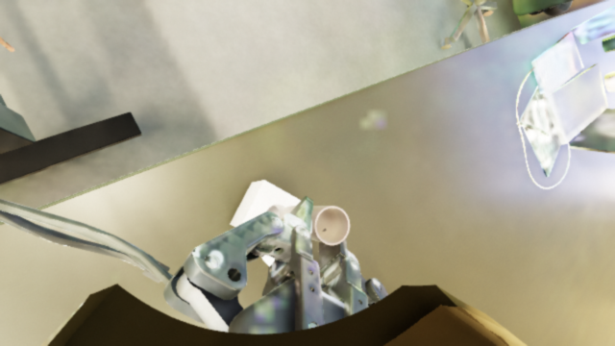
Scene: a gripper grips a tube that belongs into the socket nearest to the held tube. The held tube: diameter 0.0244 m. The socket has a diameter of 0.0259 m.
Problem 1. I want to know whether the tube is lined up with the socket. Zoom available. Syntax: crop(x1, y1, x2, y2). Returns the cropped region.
crop(230, 180, 350, 300)
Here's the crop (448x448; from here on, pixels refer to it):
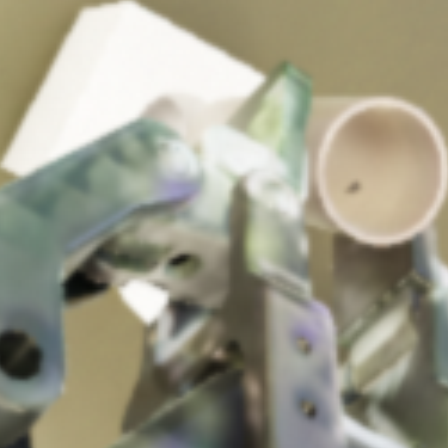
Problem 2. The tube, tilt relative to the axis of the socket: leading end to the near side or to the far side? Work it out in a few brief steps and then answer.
If it were straight, the tube would be seen about 24° from end-on
It's seen about 17° from end-on
Its tail end leans 24 - 17 = 7° to the near side, so its leading end points to the far side
=> Far side
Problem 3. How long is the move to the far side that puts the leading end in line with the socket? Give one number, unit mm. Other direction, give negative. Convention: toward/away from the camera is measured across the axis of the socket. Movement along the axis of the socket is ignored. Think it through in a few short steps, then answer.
Leading end at (231, 146), socket at (178, 139)
Gap along the axis ≈ 30.4 mm
Pushed straight in, it lands at (188, 139)
Its miss has a component of 9.9 px to the far side
Scale that way ≈ 3.43 px/mm
Offset = 9.9 / 3.43 = 2.9 mm
=> -2.9
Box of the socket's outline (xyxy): [132, 91, 221, 187]
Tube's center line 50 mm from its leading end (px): (303, 157)
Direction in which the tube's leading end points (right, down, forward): [-0.34, 0.11, 0.93]
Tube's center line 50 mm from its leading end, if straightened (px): (328, 161)
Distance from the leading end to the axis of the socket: 2.9 mm
